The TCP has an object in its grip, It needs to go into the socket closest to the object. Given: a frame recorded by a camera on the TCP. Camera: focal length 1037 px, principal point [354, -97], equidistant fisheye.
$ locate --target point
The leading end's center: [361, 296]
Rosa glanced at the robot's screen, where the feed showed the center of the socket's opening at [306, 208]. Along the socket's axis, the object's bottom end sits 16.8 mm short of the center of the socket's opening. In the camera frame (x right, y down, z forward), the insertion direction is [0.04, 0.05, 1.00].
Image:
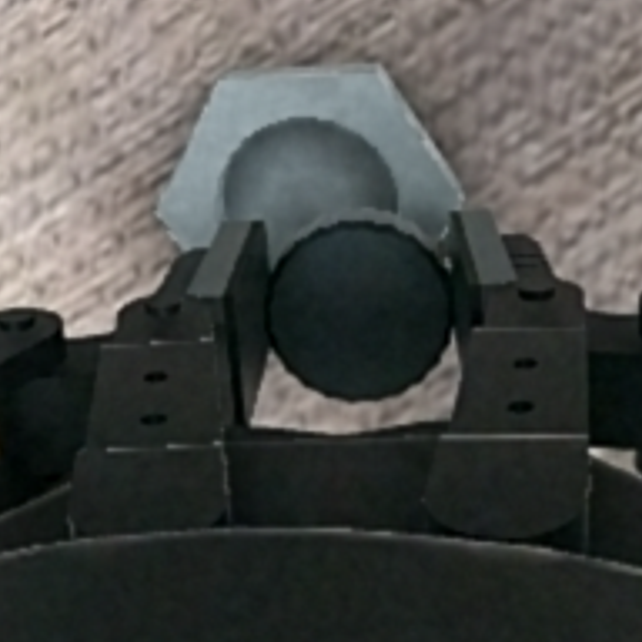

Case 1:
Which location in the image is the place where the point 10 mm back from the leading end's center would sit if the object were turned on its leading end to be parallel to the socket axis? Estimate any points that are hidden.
[359, 315]
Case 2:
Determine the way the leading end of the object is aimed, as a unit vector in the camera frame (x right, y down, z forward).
[0.03, 0.17, 0.99]
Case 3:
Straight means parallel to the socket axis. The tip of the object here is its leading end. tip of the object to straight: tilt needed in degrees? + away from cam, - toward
-7°
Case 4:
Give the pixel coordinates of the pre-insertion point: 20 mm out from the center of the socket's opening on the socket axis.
[295, 236]
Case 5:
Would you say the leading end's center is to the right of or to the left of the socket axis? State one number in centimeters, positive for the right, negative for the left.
1.32
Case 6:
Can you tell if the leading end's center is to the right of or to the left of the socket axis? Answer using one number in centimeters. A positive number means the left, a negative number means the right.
-1.32
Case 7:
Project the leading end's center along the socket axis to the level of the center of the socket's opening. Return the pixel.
[365, 267]
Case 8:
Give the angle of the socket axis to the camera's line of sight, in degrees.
15
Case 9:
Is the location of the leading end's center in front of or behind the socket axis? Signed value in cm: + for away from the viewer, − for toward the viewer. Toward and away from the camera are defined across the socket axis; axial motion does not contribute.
0.89
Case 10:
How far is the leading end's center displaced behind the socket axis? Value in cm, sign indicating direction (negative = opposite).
0.89
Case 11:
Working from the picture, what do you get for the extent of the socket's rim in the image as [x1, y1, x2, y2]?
[214, 117, 399, 294]
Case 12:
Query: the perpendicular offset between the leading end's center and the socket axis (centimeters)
1.59
